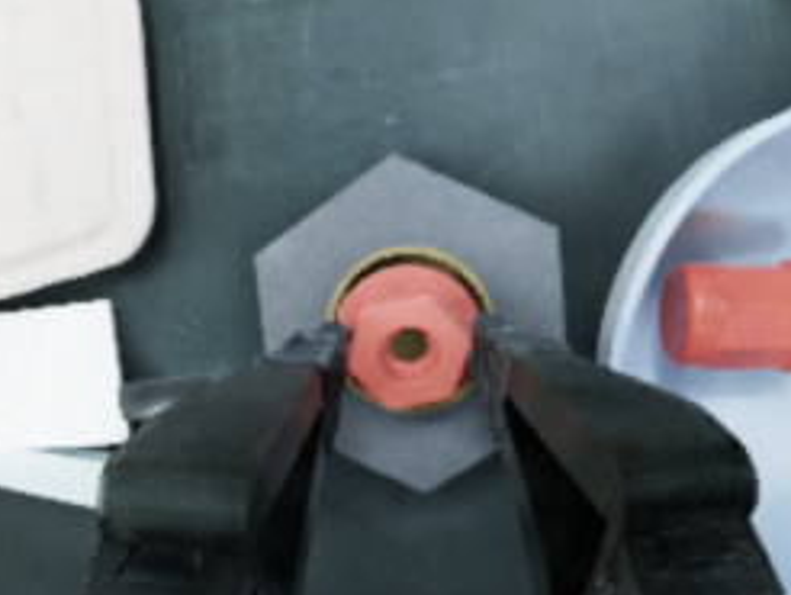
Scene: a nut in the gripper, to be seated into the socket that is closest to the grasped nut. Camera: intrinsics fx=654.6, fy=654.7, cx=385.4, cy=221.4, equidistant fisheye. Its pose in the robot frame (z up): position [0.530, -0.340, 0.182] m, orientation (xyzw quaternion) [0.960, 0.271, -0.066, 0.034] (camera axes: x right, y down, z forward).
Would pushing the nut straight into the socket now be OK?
Not yet. Swing the nut's back end 8° left and 8° up in the image, pivoting on its leading end. Then slide it straight in.
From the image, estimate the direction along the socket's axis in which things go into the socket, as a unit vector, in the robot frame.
[0.00, 0.00, -1.00]
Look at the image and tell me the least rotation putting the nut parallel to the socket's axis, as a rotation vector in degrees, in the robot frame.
[-3, -11, 0]
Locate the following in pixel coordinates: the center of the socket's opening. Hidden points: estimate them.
[410, 331]
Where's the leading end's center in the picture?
[408, 335]
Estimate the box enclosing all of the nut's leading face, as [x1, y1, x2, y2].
[334, 263, 481, 402]
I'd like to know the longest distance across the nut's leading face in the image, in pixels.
148 px
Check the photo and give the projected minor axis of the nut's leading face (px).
138 px
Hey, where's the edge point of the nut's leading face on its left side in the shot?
[334, 336]
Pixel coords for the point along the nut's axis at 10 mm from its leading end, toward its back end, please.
[409, 351]
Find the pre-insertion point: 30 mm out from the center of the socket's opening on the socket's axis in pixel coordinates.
[393, 361]
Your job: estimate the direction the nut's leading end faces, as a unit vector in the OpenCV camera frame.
[0.01, -0.16, 0.99]
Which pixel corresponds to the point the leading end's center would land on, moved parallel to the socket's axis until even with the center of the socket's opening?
[411, 331]
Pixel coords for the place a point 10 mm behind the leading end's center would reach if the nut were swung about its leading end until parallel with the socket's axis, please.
[403, 345]
